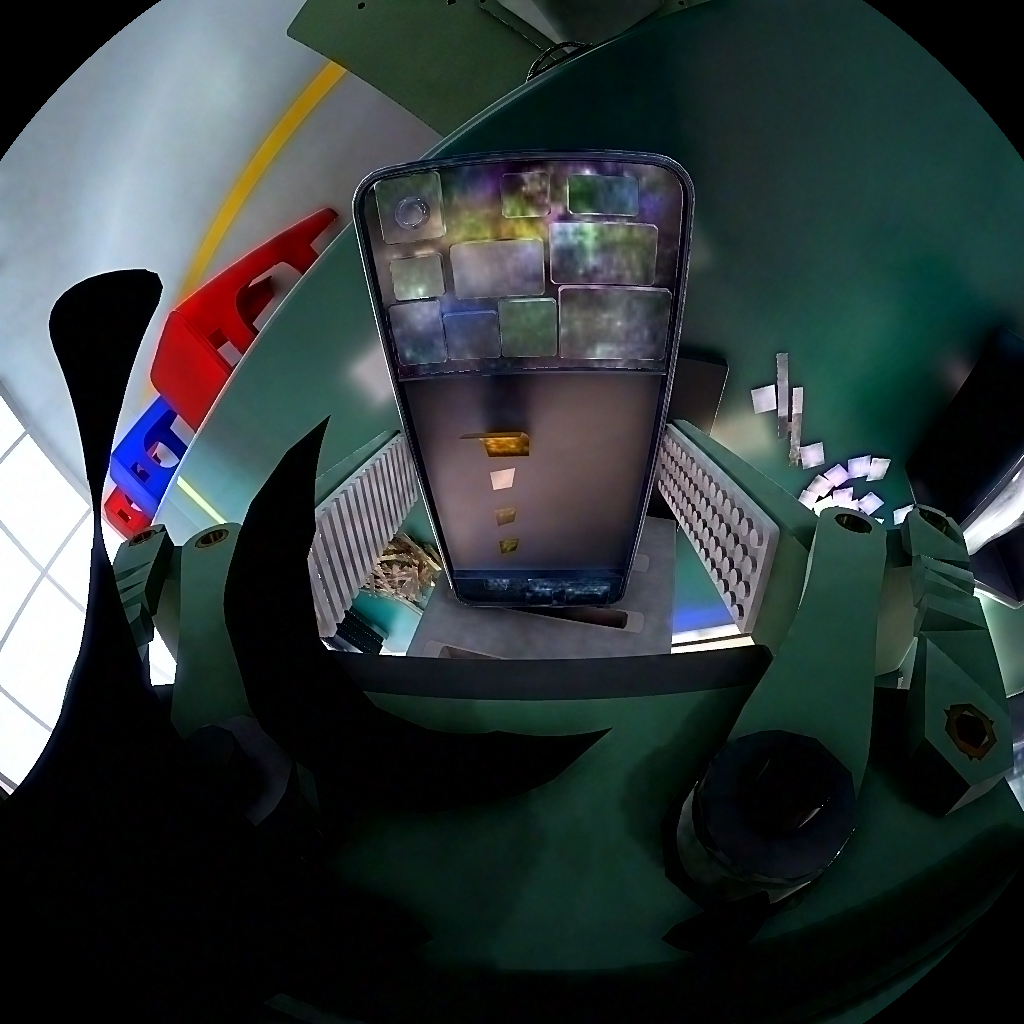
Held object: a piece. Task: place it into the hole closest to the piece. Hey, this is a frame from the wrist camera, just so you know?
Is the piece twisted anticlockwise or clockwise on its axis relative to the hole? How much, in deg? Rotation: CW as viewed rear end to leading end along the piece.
Anticlockwise, 12°
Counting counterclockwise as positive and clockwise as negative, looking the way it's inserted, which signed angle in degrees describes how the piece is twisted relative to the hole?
12°
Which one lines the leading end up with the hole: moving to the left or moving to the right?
Right
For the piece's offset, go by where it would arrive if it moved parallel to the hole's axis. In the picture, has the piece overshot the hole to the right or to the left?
It has overshot to the left.
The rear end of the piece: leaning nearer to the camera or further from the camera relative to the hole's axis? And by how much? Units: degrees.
0°
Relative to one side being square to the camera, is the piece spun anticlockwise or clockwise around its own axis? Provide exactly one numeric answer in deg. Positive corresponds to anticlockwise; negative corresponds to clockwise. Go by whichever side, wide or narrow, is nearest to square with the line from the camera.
-2
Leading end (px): (539, 602)
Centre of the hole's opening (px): (543, 606)
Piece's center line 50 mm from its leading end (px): (537, 530)
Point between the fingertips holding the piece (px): (535, 451)
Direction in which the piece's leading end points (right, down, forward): [0.07, 0.68, 0.73]
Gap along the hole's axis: 1.7 mm
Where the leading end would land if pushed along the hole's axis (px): (539, 604)
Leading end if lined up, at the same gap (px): (543, 604)
